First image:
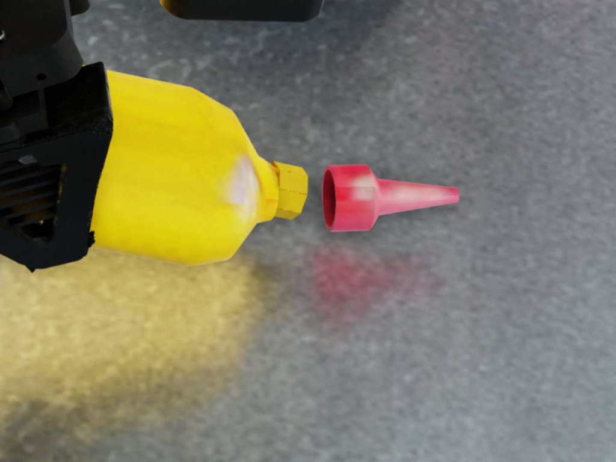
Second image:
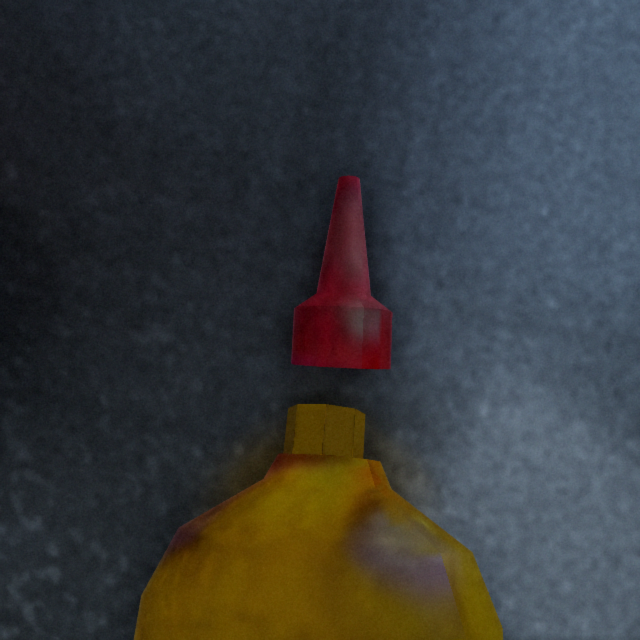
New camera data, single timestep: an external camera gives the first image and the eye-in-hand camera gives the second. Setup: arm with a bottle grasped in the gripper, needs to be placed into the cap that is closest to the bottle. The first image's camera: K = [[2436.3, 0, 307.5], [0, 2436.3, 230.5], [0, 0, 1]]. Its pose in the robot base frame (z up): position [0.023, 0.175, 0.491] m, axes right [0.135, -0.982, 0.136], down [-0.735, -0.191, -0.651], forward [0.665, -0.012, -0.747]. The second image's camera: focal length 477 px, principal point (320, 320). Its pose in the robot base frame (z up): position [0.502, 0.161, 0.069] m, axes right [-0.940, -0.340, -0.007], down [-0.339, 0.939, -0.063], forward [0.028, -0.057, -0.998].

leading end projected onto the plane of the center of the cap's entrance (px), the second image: (329, 364)
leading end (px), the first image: (297, 193)
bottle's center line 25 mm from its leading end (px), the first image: (217, 176)
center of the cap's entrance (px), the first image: (329, 198)
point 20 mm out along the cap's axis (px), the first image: (261, 200)

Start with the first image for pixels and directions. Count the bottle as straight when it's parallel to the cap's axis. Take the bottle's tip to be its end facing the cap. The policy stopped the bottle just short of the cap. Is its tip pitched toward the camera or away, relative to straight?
Its tip is pitched away from the camera.
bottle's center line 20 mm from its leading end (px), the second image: (318, 519)
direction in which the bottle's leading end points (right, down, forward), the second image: [0.08, -0.93, 0.35]
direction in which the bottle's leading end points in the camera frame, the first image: [0.90, 0.18, 0.40]
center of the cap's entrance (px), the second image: (340, 365)
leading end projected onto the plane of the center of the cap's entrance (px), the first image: (328, 192)
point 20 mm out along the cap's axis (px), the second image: (334, 466)

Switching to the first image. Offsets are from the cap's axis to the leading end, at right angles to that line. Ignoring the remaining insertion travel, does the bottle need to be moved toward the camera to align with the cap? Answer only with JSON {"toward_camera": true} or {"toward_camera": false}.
{"toward_camera": true}

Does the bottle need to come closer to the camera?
Yes.

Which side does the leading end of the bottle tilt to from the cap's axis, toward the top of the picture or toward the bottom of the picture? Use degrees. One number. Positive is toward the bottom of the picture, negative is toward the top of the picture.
12
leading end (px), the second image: (326, 411)

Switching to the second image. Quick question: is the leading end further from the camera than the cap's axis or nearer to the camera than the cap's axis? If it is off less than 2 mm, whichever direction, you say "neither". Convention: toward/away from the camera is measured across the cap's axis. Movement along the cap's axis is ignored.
neither

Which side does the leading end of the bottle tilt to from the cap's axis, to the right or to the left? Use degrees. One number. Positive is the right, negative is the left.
0
